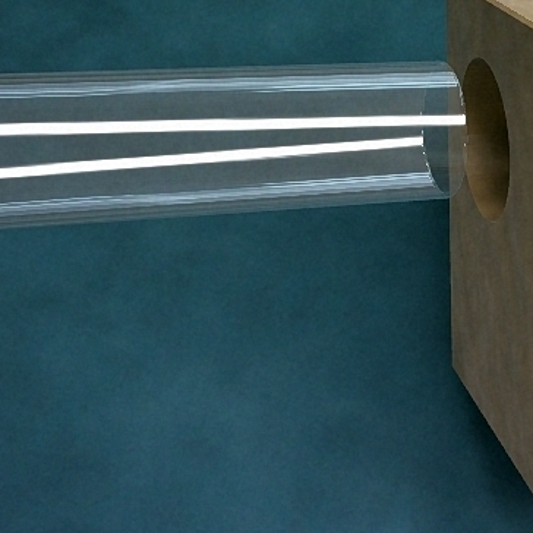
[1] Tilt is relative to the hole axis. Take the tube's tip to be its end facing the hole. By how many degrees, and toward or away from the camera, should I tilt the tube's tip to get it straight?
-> 4 degrees, toward the camera.
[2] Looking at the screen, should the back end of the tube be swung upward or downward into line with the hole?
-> downward
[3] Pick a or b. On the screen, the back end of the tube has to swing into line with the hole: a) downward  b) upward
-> a
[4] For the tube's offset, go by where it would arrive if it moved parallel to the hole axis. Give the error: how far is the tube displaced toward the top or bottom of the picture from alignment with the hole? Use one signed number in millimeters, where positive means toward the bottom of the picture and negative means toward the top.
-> -2.0 mm
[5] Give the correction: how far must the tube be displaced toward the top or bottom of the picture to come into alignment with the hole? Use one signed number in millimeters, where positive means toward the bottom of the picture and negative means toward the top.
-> +2.0 mm
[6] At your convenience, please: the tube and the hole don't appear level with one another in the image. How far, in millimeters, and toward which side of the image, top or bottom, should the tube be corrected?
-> Toward the bottom, 2.0 mm
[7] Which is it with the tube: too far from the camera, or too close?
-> Too far from the camera, 5.9 mm.
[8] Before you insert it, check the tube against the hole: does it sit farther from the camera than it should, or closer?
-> Farther
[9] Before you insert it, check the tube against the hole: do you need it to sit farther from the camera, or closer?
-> Closer
